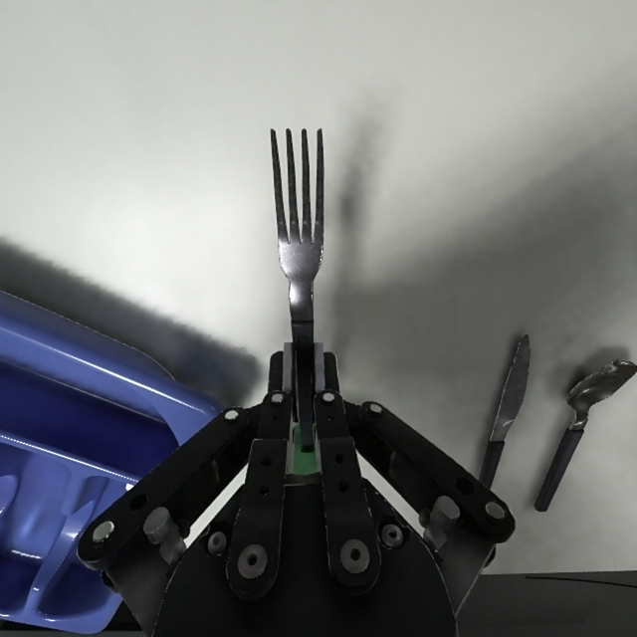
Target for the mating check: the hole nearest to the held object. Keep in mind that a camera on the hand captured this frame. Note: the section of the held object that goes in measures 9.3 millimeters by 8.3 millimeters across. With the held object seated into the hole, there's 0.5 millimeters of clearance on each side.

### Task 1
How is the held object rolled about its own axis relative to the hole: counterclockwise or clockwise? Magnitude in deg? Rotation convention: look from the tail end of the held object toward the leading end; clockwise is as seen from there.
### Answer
Counterclockwise, 1 degree

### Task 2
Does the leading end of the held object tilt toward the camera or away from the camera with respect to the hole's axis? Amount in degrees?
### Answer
Away, 12 degrees

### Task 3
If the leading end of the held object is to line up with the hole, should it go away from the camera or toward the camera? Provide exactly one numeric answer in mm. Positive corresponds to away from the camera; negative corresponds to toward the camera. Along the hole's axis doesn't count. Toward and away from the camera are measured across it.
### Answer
-3

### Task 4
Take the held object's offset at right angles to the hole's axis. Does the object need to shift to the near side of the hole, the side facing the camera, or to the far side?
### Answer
near

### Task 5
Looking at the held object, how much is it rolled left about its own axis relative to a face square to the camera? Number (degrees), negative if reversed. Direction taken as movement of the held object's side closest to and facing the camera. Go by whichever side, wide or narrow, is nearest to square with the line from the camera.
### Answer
3

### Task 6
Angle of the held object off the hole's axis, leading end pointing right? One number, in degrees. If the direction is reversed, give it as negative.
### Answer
0

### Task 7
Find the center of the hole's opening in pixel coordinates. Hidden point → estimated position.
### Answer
x=307, y=447

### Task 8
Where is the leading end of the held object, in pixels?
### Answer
x=307, y=441

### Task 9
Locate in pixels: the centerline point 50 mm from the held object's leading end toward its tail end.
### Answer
x=305, y=397

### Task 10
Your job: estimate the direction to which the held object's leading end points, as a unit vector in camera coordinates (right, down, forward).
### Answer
[0.00, 0.81, 0.59]

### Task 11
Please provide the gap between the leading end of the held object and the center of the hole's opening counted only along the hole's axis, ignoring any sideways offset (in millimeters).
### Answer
2 mm

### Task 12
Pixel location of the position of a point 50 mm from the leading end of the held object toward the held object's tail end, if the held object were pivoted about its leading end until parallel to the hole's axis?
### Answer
x=304, y=386

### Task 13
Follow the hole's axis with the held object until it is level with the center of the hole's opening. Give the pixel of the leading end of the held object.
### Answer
x=307, y=443
